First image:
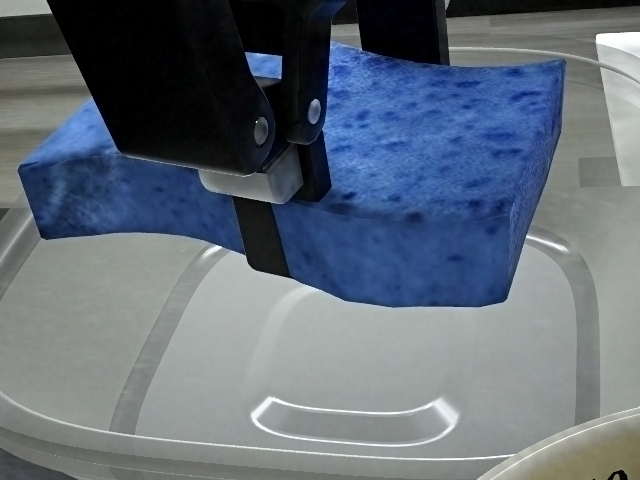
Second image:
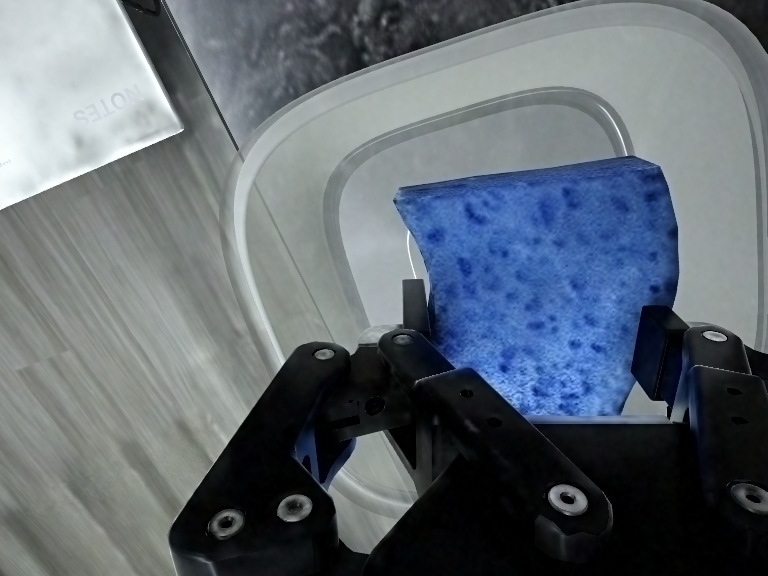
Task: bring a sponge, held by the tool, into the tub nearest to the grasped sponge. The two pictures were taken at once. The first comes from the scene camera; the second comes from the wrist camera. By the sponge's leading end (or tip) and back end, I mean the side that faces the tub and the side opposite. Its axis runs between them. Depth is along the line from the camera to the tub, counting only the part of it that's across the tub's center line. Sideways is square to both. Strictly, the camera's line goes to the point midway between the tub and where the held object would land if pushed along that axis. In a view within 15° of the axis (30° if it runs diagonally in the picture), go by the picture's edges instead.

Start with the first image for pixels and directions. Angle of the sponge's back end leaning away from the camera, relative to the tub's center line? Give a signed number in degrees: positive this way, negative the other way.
1

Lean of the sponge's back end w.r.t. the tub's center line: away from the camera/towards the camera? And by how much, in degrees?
away, 1°

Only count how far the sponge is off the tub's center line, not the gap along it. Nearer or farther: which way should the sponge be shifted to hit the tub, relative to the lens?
Nearer

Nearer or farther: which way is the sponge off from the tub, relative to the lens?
Farther
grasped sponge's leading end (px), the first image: (308, 188)
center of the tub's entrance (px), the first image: (342, 200)
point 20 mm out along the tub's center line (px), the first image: (333, 132)
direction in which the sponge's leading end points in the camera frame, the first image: [0.13, 0.80, 0.59]
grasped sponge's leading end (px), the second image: (516, 339)
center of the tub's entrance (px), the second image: (507, 314)
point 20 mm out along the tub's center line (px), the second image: (518, 343)
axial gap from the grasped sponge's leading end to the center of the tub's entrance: 4.1 mm
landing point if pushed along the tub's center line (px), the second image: (514, 333)
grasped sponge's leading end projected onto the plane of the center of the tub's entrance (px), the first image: (310, 201)

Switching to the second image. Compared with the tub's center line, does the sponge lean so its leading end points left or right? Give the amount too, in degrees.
right, 1°
